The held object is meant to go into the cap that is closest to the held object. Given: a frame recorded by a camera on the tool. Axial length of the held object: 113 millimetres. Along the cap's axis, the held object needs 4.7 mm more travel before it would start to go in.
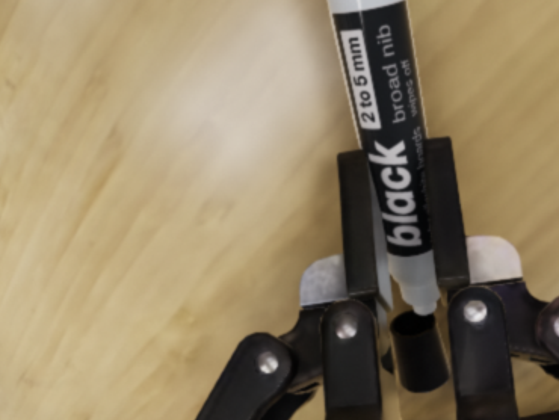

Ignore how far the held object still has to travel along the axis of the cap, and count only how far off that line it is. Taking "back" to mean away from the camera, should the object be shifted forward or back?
back
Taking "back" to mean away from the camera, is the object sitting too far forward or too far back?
too far forward
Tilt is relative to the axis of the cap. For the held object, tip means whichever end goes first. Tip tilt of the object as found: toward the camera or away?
As found, the tip is tilted 5° away from the camera.
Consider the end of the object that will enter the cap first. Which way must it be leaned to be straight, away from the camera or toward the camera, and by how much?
Toward the camera, 5°
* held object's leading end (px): (428, 326)
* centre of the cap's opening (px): (412, 323)
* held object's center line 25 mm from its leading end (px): (416, 261)
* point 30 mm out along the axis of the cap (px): (394, 244)
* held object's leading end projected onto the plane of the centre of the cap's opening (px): (431, 337)
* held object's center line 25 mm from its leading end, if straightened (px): (414, 257)
